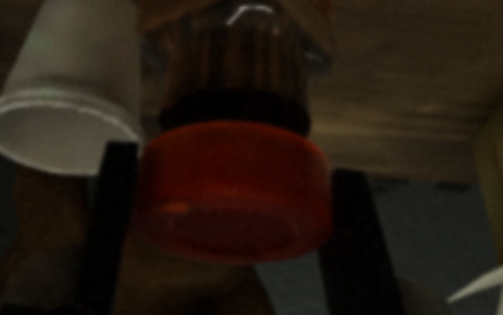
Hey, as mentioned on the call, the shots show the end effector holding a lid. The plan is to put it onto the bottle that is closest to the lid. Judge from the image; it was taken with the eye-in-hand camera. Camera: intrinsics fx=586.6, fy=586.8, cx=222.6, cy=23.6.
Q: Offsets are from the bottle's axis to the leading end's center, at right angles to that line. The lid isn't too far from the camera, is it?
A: Yes, it is.
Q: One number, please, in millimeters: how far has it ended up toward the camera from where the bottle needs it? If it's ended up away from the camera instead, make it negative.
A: -1.7 mm
